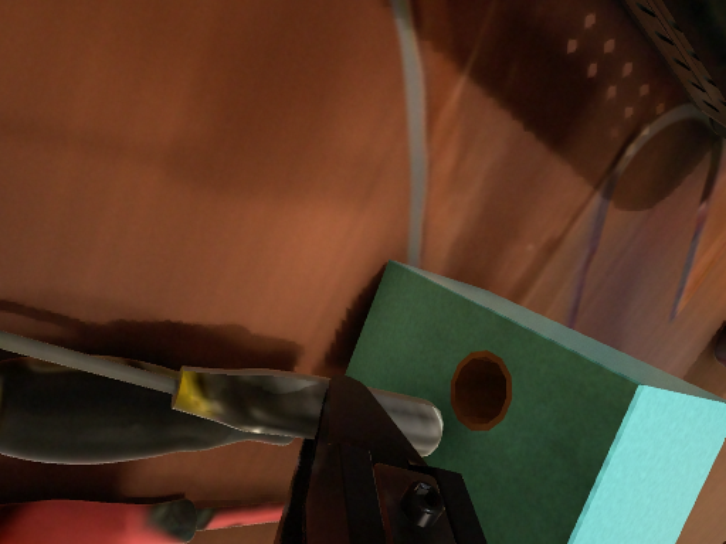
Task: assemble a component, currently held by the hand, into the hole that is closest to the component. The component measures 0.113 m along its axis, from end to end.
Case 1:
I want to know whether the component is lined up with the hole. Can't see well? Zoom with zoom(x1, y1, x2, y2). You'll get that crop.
zoom(210, 204, 550, 544)
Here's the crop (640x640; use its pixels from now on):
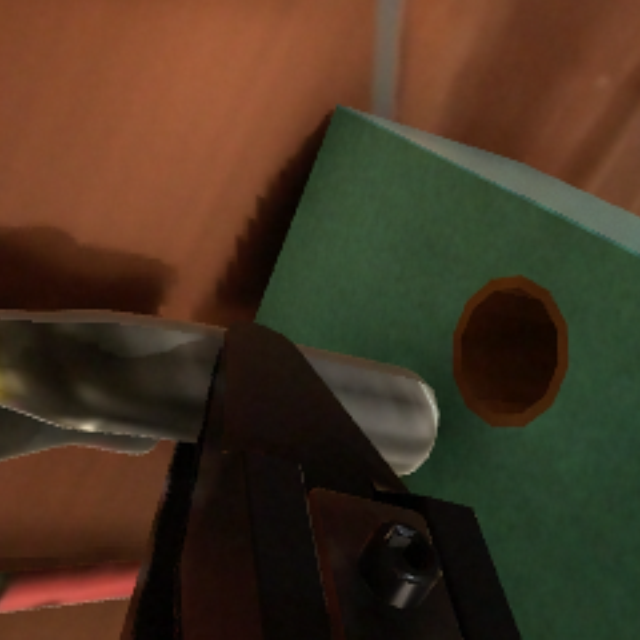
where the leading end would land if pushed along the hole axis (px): (466, 430)

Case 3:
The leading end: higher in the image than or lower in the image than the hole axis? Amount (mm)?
10 mm lower
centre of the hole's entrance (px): (507, 350)
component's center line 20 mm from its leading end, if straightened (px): (285, 415)

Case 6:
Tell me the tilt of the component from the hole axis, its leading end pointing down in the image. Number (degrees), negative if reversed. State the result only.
+5

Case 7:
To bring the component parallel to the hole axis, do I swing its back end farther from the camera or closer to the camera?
closer
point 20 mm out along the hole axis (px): (385, 331)

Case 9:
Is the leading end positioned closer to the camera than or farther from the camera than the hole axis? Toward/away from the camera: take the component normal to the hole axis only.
farther

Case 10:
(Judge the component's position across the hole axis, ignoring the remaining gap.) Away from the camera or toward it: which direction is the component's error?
Away from the camera.
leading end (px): (418, 426)
